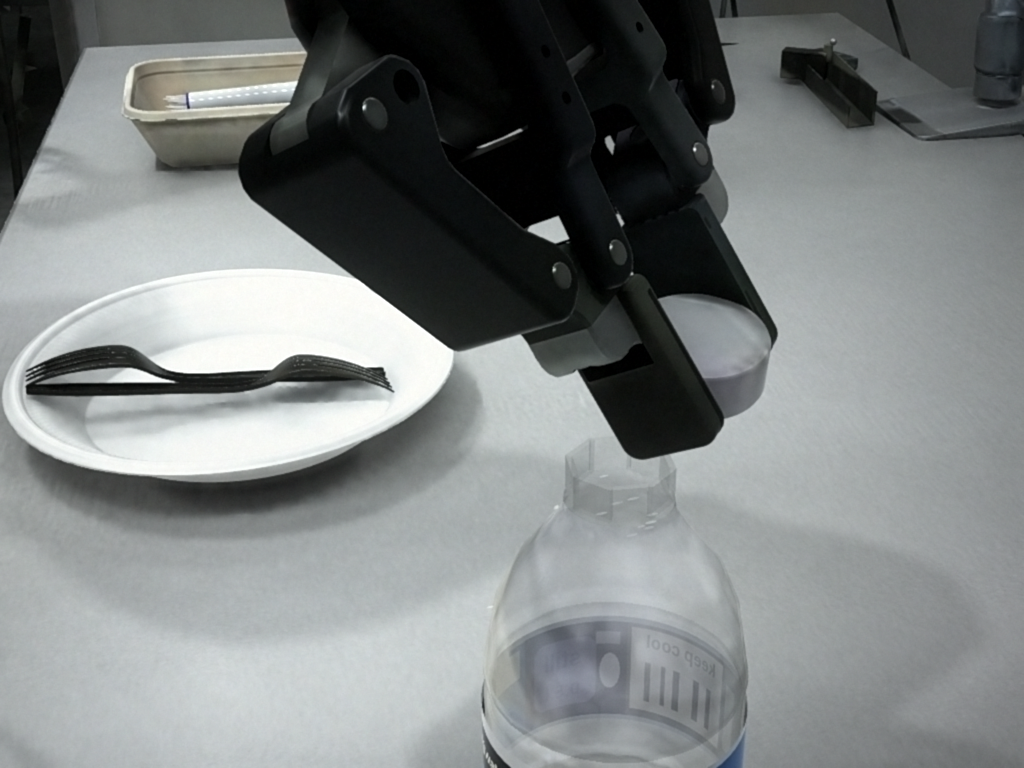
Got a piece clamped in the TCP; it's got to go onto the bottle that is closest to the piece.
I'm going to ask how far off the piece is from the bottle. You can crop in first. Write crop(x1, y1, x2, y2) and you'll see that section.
crop(470, 130, 950, 610)
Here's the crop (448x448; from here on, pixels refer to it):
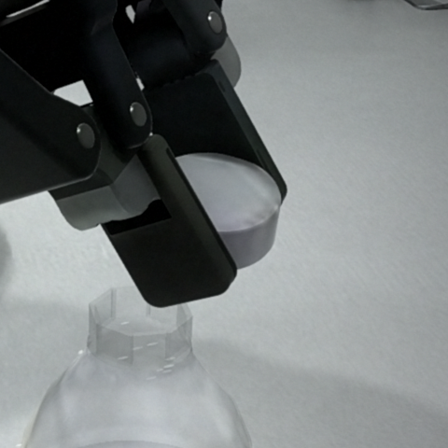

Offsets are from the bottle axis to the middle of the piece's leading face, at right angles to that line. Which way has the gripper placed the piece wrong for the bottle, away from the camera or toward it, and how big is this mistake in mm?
Away from the camera, 3.0 mm.

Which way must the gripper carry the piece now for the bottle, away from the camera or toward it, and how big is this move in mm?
Toward the camera, 3.0 mm.

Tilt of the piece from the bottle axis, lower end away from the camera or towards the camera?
Away

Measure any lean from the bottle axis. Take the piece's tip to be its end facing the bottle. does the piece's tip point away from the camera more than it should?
yes

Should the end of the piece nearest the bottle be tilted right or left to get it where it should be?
right

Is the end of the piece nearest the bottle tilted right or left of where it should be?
left
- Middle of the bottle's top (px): (140, 309)
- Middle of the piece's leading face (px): (209, 231)
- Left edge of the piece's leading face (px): (143, 226)
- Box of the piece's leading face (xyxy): [143, 192, 274, 274]
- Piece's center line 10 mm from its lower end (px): (213, 196)
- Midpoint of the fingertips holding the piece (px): (221, 250)
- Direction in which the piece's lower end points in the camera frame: [-0.02, 0.78, 0.63]

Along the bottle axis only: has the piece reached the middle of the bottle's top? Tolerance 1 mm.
No
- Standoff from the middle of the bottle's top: 19.3 mm
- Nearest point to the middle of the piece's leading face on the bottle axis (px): (142, 235)
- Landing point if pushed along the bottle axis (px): (205, 305)
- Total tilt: 11°
